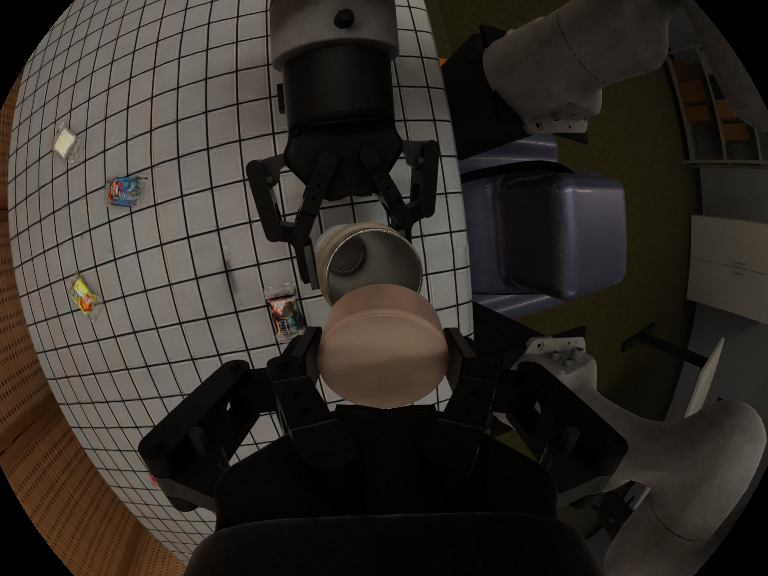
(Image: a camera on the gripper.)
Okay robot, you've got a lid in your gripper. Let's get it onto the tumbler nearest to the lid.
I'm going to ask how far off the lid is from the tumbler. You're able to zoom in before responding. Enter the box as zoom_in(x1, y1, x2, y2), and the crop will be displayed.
zoom_in(250, 150, 530, 430)
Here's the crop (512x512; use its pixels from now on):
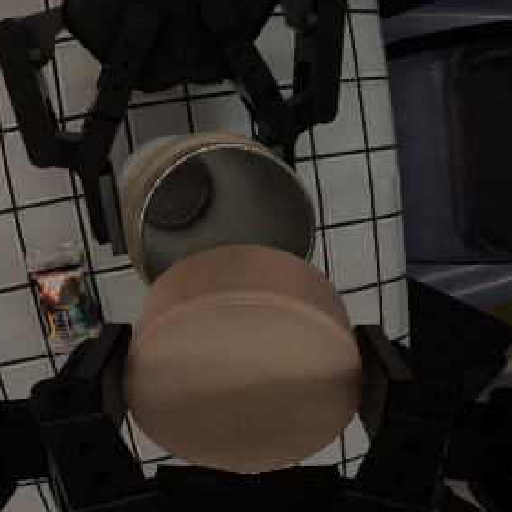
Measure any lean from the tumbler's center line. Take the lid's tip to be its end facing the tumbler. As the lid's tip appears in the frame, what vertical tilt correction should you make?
Tip tilted down
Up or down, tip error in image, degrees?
Up 16°
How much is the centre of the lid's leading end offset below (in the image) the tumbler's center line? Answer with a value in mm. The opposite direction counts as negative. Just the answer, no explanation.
+29.3
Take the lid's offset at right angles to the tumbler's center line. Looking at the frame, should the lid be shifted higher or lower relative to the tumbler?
Higher
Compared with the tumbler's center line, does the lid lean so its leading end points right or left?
Right
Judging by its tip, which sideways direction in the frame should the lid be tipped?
Left
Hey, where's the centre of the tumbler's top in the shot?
(230, 235)
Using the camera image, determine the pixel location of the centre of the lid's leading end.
(242, 339)
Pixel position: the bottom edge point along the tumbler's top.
(231, 323)
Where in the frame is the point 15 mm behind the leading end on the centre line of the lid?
(243, 372)
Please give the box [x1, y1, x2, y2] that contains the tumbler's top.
[137, 141, 317, 323]
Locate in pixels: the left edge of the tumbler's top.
(136, 239)
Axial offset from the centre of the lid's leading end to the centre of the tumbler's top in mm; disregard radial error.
12.0 mm
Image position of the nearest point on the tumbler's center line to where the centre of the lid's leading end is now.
(239, 242)
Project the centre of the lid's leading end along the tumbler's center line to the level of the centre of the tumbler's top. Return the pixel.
(233, 326)
